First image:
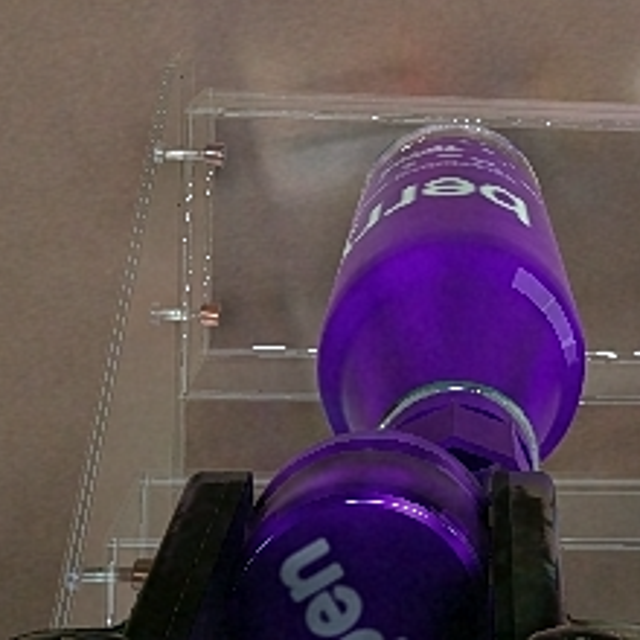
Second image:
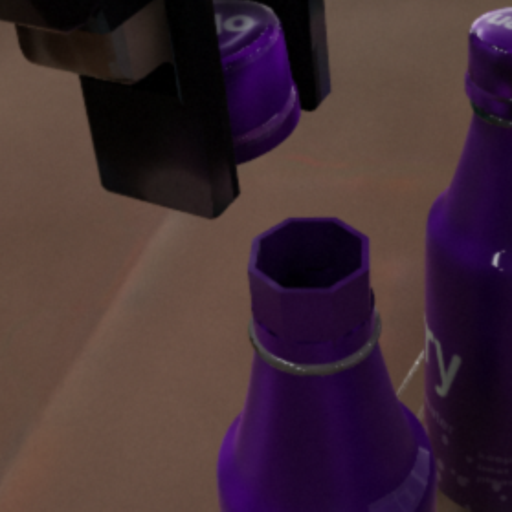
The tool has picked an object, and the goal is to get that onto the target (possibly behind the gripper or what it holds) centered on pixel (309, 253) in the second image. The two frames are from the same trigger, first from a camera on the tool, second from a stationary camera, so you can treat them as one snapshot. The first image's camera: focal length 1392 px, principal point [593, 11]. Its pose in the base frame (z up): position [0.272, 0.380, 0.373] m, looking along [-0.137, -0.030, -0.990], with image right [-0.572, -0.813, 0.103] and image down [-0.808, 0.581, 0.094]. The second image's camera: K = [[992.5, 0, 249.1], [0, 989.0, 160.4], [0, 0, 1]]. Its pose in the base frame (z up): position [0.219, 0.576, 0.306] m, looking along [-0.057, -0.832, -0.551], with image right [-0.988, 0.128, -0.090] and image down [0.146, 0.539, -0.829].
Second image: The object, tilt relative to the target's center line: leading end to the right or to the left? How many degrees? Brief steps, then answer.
Leading end at [214, 123]
10 mm back along its center line: [202, 71]
If it were straight, that would be at [208, 71]
The difference has a component of 5.6 px to the left
At about 6.13 px/mm, that's 5.6 / 6.13 = 0.9 mm
Its tail end leans asin(0.9 / 10) = 5° that way, so its leading end points to the right
Final answer: 5° right

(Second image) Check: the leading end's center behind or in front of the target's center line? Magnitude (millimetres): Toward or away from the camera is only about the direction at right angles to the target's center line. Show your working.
The second image: leading end at [214, 123], target at [309, 253]
The first image: leading end at [372, 557], target at [453, 521]
Let g be the gap along the axis, d the offset away from the second image's camera, and s the offset to the right in the second image
s ≈ -14.4 mm
In the second image it looks 22.8 mm out along the axis: 0.78 g + 0.63 d + 0.03 s = 22.8
In the first image it looks -9.2 mm across the axis (right is positive): 0.86 d + 0.51 s = -9.2
Solving: g = 31.5 mm, d = -2.2 mm
Final answer: 2.2 mm in front
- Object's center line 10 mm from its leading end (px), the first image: [364, 594]
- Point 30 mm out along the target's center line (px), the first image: [454, 638]
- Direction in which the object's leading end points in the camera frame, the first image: [-0.07, -0.01, 1.00]
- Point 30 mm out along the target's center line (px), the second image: [299, 117]
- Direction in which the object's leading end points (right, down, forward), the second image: [0.18, 0.83, 0.53]
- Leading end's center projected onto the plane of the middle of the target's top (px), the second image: [233, 268]
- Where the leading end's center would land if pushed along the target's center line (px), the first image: [385, 444]
